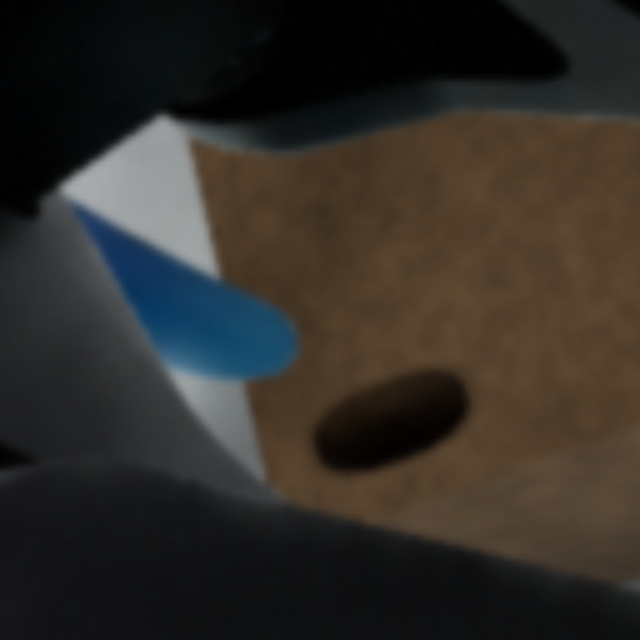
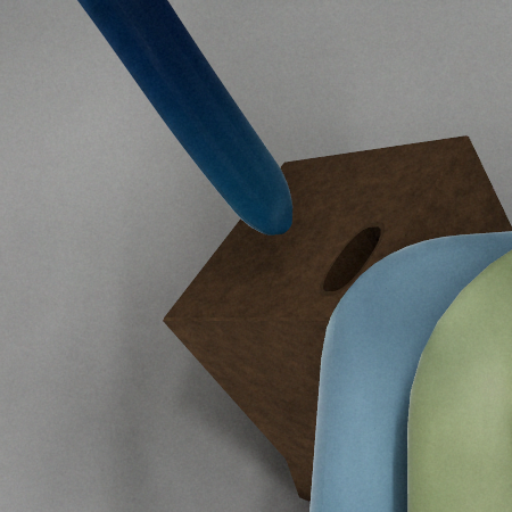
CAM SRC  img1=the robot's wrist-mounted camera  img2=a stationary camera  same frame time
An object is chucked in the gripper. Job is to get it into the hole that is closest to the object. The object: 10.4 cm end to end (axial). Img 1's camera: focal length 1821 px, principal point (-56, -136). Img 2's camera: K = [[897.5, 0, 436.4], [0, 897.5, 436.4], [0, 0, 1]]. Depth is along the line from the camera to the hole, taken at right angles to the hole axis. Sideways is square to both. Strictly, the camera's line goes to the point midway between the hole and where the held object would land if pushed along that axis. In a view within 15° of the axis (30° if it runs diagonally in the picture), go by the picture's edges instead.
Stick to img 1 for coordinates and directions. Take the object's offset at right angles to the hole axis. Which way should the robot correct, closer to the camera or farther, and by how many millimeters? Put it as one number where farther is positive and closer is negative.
-6.5 mm
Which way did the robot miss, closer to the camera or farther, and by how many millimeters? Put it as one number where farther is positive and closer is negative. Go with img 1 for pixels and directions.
+6.5 mm
